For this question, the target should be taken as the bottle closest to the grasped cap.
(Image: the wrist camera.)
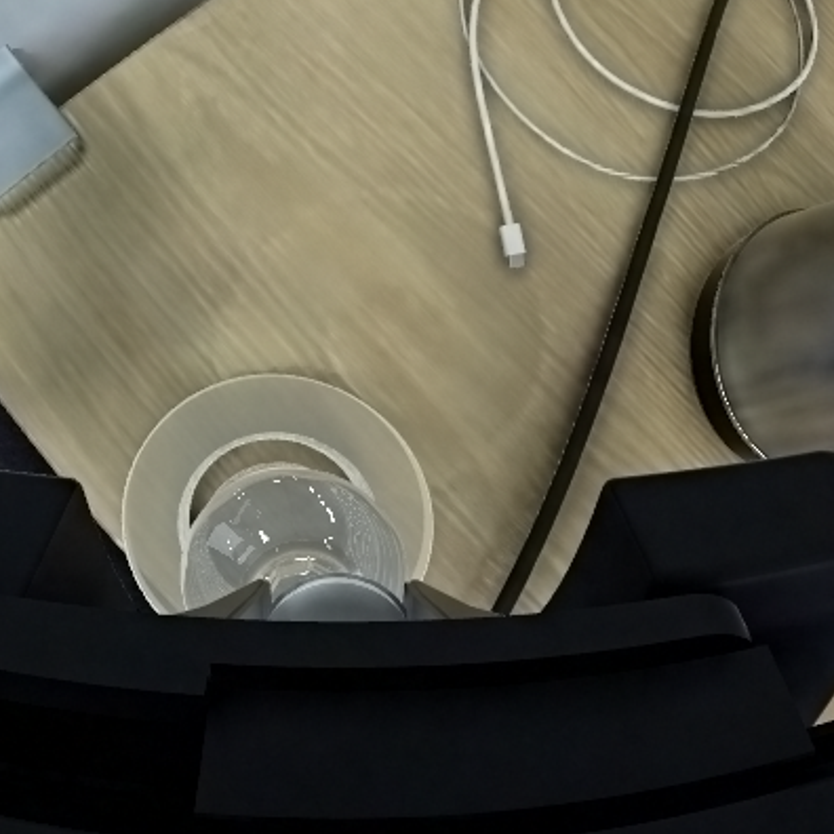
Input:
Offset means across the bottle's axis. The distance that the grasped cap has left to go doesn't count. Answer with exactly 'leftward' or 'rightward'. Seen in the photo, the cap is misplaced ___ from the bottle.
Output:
rightward
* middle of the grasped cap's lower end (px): (337, 646)
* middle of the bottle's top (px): (307, 610)
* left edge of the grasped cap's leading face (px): (257, 645)
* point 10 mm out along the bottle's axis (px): (310, 619)
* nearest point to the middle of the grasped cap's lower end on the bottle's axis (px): (320, 645)
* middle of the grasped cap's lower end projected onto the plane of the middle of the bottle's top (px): (320, 611)
